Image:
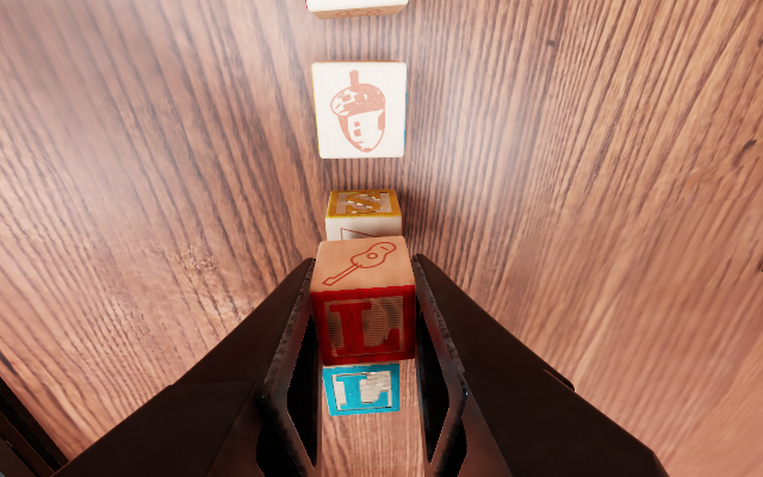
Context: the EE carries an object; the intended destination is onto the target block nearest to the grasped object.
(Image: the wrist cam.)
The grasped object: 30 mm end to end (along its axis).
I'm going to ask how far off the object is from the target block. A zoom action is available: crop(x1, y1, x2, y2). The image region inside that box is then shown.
crop(250, 150, 460, 360)
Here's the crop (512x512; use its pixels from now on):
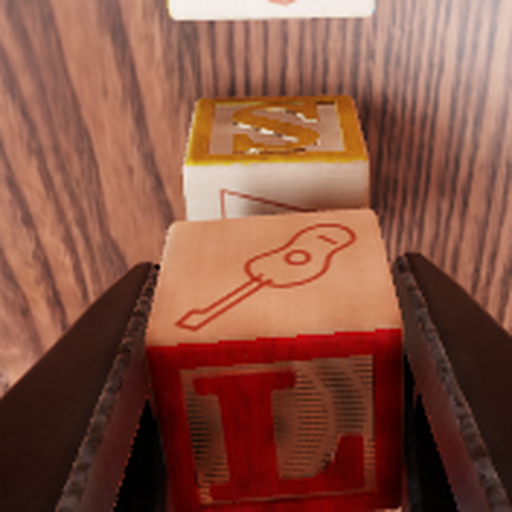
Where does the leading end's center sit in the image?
(279, 297)
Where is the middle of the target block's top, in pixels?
(279, 243)
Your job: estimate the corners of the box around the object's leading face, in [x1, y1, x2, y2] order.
[168, 204, 378, 381]
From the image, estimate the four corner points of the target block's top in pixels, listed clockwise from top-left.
(180, 164), (371, 159), (366, 313), (195, 320)
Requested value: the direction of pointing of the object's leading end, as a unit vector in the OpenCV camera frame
[-0.06, -0.47, 0.88]
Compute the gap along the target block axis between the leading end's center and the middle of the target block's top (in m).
0.013
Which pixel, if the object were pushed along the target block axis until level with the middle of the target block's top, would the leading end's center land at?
(278, 251)
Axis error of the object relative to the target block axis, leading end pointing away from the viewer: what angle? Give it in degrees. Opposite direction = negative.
+1
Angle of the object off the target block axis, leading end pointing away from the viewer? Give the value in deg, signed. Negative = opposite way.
+1
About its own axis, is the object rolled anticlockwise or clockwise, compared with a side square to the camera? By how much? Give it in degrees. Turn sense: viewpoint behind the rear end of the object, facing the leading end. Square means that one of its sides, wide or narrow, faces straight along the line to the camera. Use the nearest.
3° anticlockwise
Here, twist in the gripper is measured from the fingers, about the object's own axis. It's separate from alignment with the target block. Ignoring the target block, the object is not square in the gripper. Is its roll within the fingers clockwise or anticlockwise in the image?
Anticlockwise
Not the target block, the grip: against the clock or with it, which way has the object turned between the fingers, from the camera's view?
against
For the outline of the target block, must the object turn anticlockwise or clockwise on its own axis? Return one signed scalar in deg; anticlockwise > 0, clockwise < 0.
-3
